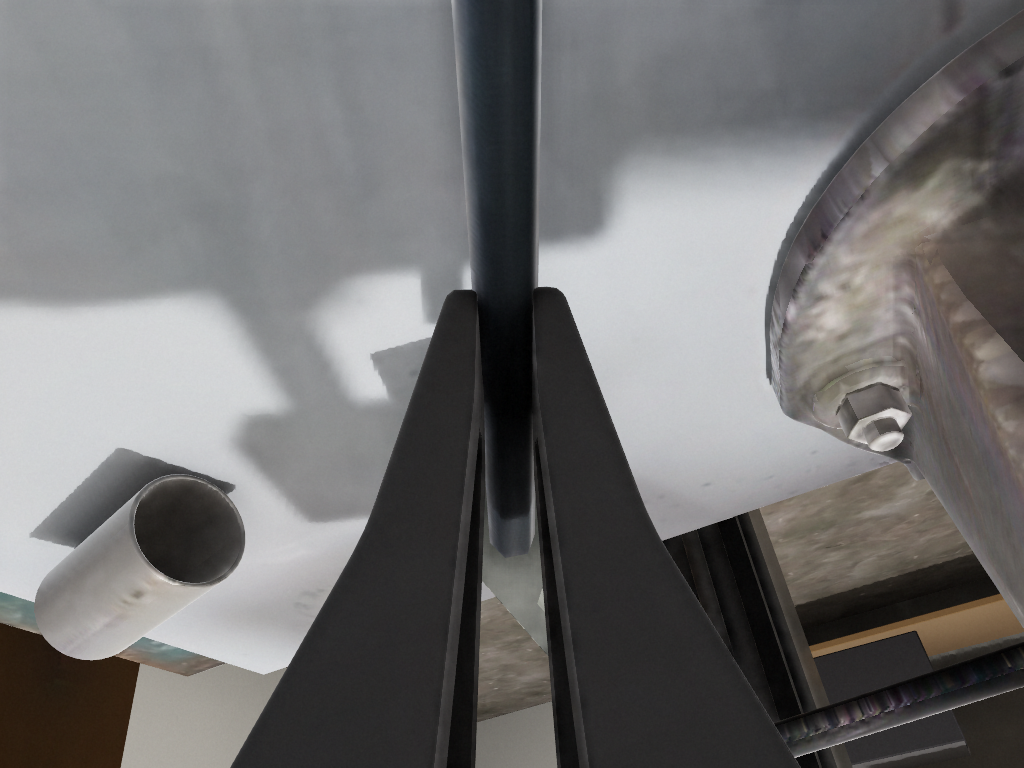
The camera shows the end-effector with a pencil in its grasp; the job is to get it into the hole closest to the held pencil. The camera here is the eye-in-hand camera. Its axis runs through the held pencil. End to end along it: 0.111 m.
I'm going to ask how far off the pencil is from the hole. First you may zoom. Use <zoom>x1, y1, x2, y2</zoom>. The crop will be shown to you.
<zoom>350, 430, 670, 750</zoom>
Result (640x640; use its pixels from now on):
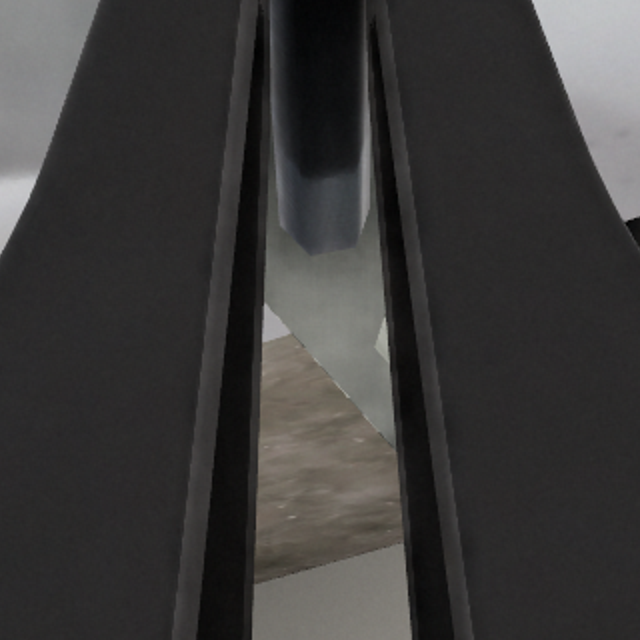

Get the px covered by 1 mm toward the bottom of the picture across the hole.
11.7

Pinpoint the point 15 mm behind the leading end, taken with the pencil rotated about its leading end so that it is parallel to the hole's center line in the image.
[324, 240]

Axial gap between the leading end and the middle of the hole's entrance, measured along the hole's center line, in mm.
Unclear from nearly end-on: probably 6 to 21 mm. A side view would settle it.

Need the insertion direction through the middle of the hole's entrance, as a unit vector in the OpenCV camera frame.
[0.00, 0.09, 1.00]

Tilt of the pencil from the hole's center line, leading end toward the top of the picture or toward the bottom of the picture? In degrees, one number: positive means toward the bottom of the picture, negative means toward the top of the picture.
37

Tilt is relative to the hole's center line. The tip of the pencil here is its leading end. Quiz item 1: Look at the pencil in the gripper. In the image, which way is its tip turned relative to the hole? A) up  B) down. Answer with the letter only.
B

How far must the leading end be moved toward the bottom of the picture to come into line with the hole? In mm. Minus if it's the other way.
11

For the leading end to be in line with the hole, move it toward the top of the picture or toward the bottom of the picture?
Down

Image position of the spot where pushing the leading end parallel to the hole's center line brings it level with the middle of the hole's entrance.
[325, 207]

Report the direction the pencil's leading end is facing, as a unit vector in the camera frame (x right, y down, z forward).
[0.02, 0.67, 0.74]

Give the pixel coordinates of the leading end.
[324, 218]
